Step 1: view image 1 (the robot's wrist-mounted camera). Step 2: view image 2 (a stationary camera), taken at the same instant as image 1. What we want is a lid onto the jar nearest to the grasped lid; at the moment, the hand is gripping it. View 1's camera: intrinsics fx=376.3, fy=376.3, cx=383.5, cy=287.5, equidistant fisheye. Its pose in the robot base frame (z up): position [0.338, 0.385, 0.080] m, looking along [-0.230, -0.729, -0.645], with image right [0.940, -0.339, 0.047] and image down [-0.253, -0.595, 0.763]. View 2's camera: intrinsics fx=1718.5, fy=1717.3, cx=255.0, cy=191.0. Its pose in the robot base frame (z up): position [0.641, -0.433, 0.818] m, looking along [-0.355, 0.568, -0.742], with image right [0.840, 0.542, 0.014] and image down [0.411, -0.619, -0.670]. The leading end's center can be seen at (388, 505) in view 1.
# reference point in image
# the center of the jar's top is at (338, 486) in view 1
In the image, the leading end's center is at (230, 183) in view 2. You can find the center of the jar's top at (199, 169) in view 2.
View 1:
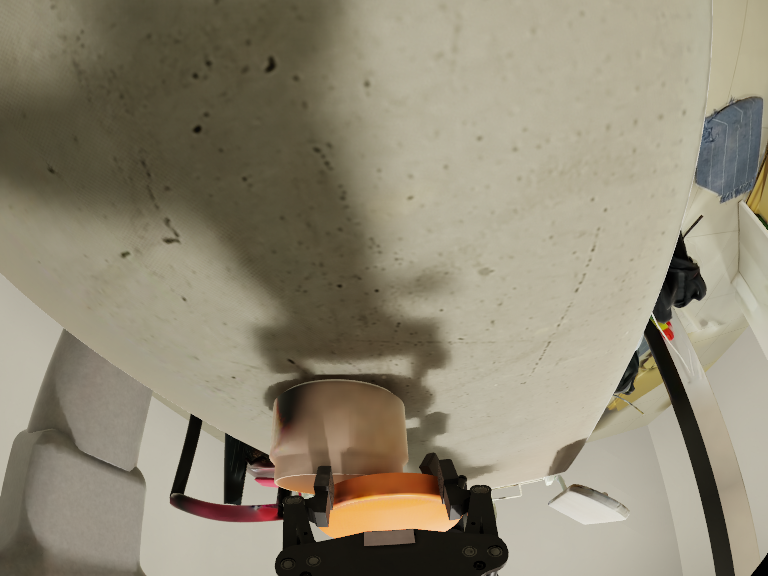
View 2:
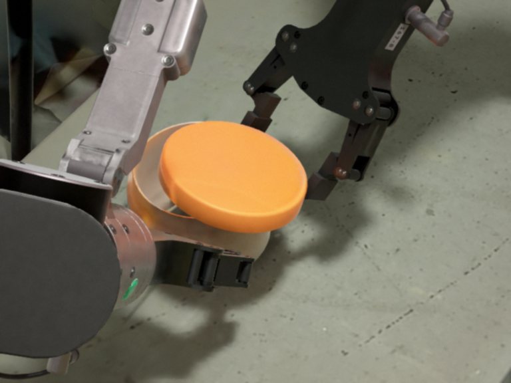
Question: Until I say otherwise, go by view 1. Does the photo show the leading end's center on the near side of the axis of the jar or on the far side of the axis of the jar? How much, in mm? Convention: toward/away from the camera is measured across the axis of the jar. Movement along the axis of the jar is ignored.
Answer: Near side, 2.5 mm
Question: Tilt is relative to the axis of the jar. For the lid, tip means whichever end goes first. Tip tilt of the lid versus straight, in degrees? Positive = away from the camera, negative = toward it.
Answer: +16.4°
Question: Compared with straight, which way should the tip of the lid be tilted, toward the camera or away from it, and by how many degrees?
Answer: Toward the camera, 16.4°
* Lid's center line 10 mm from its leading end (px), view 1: (389, 519)
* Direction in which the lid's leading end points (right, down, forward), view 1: [-0.06, -0.55, 0.83]
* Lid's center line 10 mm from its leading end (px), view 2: (234, 170)
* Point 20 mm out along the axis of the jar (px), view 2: (198, 147)
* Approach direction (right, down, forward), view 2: [-0.01, 0.67, 0.74]
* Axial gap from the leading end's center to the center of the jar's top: 13.7 mm
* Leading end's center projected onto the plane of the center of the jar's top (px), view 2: (230, 198)
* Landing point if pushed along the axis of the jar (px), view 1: (387, 484)
